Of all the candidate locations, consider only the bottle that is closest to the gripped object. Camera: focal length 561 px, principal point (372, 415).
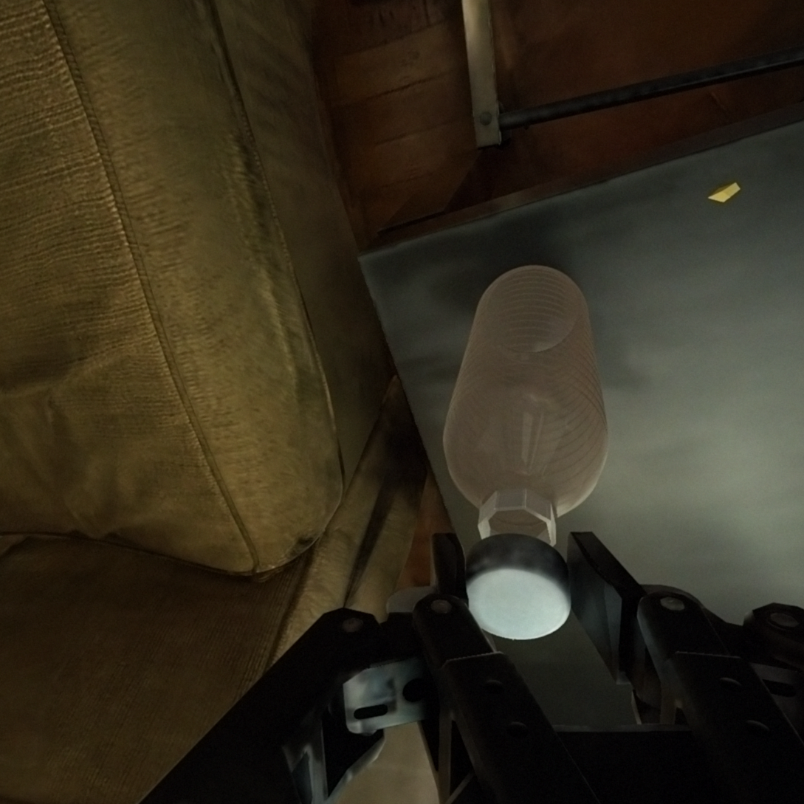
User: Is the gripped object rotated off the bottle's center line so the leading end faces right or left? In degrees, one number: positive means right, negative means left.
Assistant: -1
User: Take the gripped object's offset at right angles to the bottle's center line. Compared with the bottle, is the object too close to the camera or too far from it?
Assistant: Too close
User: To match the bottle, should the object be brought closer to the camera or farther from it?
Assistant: Farther
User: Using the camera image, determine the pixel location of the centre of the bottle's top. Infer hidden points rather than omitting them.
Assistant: (516, 534)
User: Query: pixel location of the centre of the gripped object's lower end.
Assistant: (514, 570)
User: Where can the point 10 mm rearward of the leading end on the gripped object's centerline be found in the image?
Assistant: (513, 597)
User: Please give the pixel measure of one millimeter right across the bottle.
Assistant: 3.2
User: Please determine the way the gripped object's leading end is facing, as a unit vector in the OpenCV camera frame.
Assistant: [0.23, -0.51, 0.83]
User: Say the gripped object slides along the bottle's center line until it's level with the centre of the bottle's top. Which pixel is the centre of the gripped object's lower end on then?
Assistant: (516, 530)
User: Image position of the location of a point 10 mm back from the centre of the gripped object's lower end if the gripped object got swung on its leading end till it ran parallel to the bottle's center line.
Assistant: (513, 597)
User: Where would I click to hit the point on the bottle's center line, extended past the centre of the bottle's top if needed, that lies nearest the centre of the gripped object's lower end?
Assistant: (514, 575)
